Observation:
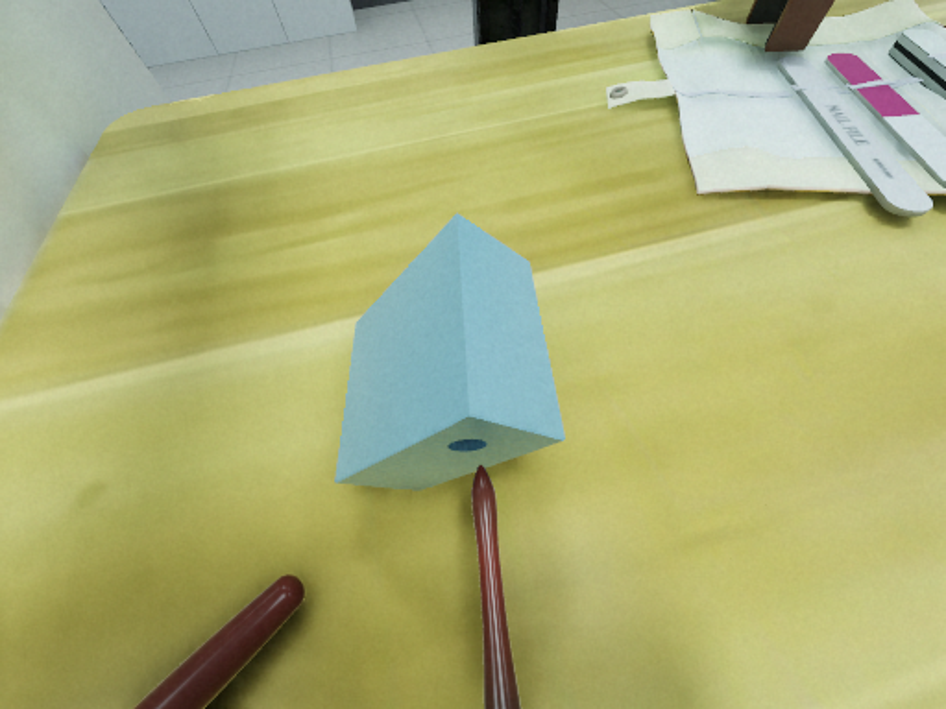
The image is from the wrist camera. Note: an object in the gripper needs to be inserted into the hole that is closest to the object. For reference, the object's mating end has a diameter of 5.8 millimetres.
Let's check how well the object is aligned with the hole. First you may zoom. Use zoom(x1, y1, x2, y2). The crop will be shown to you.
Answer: zoom(380, 400, 580, 600)
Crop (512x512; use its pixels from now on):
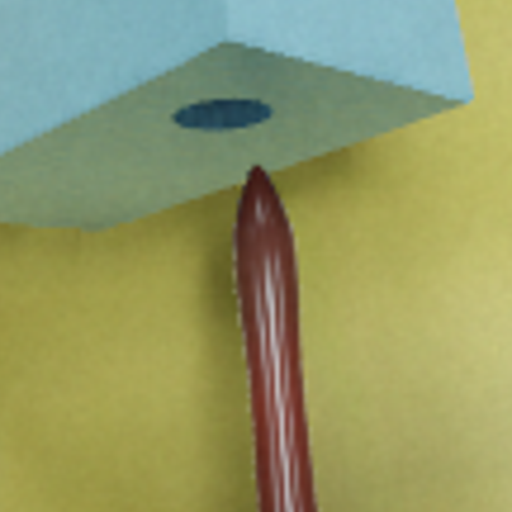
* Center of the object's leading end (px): (256, 162)
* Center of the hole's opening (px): (223, 115)
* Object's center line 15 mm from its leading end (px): (272, 340)
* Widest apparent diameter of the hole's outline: 101 px
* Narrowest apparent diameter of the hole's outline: 31 px
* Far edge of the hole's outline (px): (224, 130)
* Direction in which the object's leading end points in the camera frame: [-0.08, -0.86, 0.50]
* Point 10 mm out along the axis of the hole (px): (229, 225)
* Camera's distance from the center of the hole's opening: 9.0 cm
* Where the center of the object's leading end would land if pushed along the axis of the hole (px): (253, 118)
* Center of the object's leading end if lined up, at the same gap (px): (225, 160)
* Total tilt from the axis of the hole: 2 degrees
